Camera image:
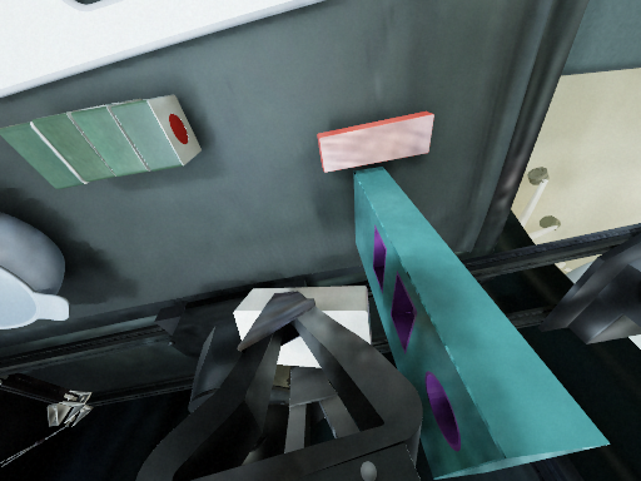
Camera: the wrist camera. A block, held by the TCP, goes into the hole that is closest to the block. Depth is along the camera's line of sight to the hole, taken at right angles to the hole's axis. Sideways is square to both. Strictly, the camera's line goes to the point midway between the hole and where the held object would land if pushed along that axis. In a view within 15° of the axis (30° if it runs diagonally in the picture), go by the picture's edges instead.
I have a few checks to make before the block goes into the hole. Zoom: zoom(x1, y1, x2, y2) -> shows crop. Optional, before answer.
zoom(170, 170, 450, 450)
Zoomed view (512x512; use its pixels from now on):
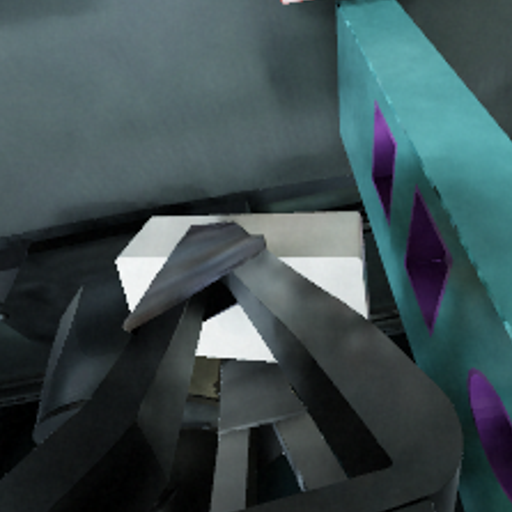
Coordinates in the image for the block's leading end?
x=368, y=288
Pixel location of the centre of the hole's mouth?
x=423, y=263
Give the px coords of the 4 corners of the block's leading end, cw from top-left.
x=364, y=213, x=369, y=310, x=372, y=369, x=366, y=260
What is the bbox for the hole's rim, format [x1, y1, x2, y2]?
[405, 191, 449, 330]
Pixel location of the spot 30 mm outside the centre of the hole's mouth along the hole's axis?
x=322, y=278
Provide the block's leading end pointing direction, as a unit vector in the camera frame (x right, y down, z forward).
[0.98, -0.05, -0.21]
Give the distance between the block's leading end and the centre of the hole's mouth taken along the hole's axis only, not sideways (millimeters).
17.5 mm
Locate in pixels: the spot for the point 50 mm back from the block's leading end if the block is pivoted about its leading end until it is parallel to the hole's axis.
x=197, y=314
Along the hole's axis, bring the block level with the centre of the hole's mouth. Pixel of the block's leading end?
x=428, y=279
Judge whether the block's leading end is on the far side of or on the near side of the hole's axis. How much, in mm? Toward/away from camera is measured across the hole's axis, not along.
Unclear from this view: somewhere between 5.0 mm to the near side and 5.0 mm to the far side. A closer look or another angle would help.
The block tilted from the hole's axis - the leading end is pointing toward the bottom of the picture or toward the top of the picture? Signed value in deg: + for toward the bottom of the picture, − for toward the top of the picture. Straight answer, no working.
+10
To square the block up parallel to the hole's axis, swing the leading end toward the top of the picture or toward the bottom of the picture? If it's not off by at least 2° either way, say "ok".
Up
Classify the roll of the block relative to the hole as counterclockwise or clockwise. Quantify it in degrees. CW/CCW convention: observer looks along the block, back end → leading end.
Counterclockwise, 21°
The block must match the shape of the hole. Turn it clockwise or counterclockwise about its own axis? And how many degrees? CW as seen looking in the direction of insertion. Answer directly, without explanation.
Clockwise, 21°
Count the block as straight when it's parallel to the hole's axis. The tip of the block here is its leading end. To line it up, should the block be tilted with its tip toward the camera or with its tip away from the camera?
Tilt it 9° with its tip away from the camera.
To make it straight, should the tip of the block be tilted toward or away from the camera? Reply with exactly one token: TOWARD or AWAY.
AWAY
